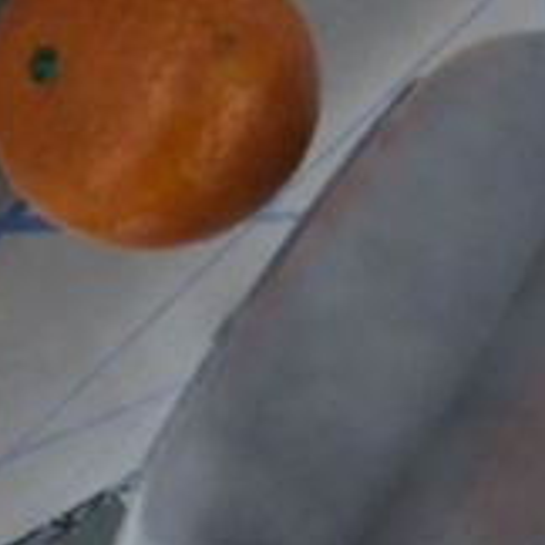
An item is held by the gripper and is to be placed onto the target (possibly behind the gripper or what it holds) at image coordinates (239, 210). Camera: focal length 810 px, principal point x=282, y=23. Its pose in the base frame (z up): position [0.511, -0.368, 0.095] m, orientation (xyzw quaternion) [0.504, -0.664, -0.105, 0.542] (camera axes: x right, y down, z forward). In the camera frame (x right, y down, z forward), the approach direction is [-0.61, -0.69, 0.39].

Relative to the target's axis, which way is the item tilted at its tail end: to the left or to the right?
Right

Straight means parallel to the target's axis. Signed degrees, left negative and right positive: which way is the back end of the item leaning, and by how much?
+15°

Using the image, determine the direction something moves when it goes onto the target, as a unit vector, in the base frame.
[0.00, 0.00, -1.00]

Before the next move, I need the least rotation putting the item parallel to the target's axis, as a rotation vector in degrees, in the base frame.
[-16, 1, 0]

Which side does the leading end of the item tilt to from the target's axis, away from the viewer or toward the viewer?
Toward

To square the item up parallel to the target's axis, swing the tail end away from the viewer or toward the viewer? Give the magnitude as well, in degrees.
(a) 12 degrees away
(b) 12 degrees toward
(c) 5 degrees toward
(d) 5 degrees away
c

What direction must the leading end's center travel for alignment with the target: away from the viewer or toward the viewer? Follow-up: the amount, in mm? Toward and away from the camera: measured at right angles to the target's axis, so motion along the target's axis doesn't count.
Hard to tell from this view: probably between 7 mm toward and 6 mm away. I'd look again from closer, or from another side.
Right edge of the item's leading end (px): x=419, y=85
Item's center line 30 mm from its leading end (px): x=405, y=364
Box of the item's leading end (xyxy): [123, 75, 421, 501]
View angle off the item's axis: 86 degrees
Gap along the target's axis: 18 mm
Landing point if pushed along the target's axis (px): x=238, y=210
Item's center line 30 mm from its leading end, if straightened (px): x=380, y=396
